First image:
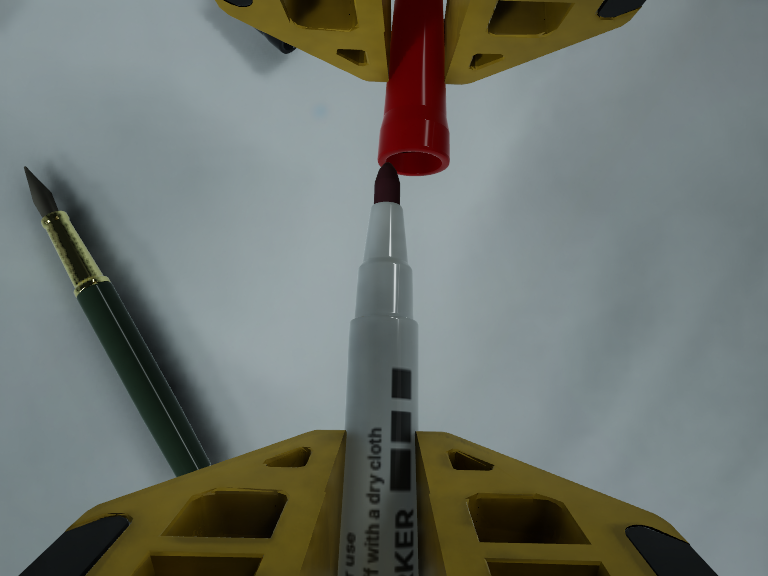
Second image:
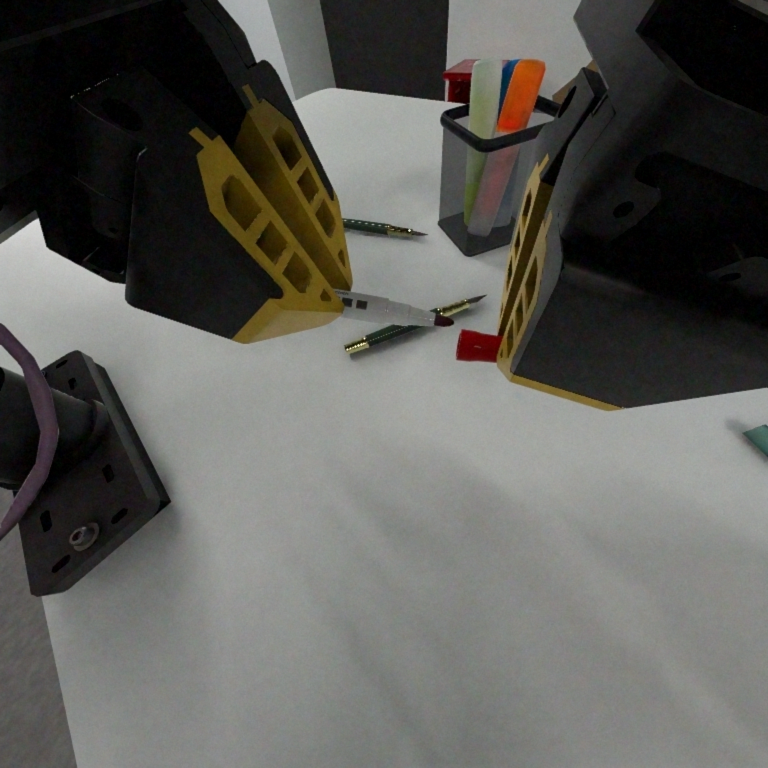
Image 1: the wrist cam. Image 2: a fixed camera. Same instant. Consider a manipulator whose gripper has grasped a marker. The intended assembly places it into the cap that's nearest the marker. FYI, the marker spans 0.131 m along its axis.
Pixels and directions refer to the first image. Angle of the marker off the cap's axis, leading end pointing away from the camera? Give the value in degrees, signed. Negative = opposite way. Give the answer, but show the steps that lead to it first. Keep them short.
Leading end at (387, 163)
50 mm back along its center line: (380, 455)
If it were straight, that would be at (374, 454)
The difference has a component of 2.7 px towards the camera
At about 0.54 px/mm, that's 2.7 / 0.54 = 5.0 mm
Its back end leans asin(5.0 / 50) = 6° that way, so its leading end points away from the camera
So: 6

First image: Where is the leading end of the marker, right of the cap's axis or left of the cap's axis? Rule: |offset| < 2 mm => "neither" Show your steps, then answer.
Leading end at (387, 163), cap at (413, 163)
Gap along the axis ≈ 3.5 mm
Pushed straight in, it lands at (388, 145)
Its miss has a component of 25.6 px left
Scale that way ≈ 5.41 px/mm
Offset = 25.6 / 5.41 = 4.7 mm
So: Left

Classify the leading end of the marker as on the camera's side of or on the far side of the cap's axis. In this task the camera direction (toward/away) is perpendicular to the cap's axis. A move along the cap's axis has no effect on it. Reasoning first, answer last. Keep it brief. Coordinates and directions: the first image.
The first image: leading end at (387, 163), cap at (413, 163)
The second image: leading end at (454, 323), cap at (458, 344)
Let g be the gap along the axis, d the offset away from the first image's camera, and s the offset to the right in the first image
s ≈ -4.7 mm
In the first image it looks 0.1 mm out along the axis: 0.92 g + 0.38 d + 0.01 s = 0.1
In the second image it looks -8.8 mm across the axis (down is positive): 0.63 d + 0.78 s = -8.8
Solving: g = 3.5 mm, d = -8.1 mm
So: Camera's side

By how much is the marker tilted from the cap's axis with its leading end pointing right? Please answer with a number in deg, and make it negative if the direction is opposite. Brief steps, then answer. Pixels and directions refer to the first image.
Leading end at (387, 163)
50 mm back along its center line: (380, 455)
If it were straight, that would be at (374, 454)
The difference has a component of 7.1 px right
At about 6.32 px/mm, that's 7.1 / 6.32 = 1.1 mm
Its back end leans asin(1.1 / 50) = 1° that way, so its leading end points left
So: -1
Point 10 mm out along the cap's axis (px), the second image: (435, 341)
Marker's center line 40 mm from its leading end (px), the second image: (362, 307)
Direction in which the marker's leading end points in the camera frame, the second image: [0.98, 0.19, -0.07]
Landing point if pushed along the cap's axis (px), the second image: (462, 324)

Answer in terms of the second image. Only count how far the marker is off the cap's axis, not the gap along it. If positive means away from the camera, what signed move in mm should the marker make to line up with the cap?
+3.0 mm
